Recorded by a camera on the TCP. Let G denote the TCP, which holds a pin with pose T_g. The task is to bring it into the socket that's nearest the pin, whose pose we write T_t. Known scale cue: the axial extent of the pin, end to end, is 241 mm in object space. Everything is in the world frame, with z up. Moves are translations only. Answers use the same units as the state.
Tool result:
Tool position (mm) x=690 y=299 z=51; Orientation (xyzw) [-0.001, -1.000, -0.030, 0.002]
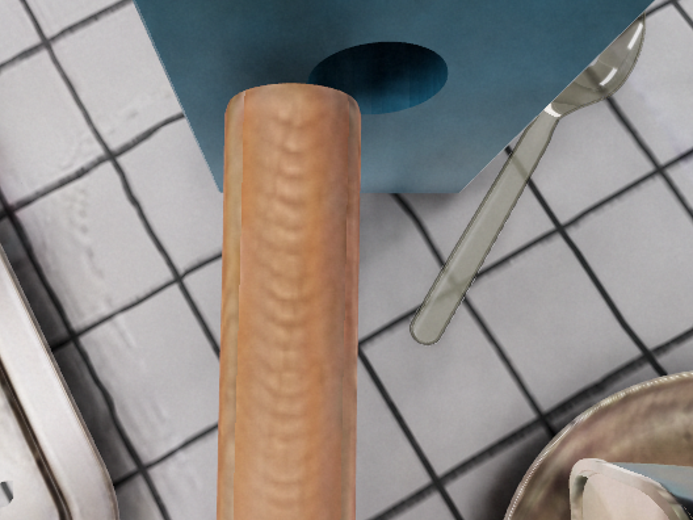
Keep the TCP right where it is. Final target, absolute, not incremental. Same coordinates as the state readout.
x=690 y=299 z=51
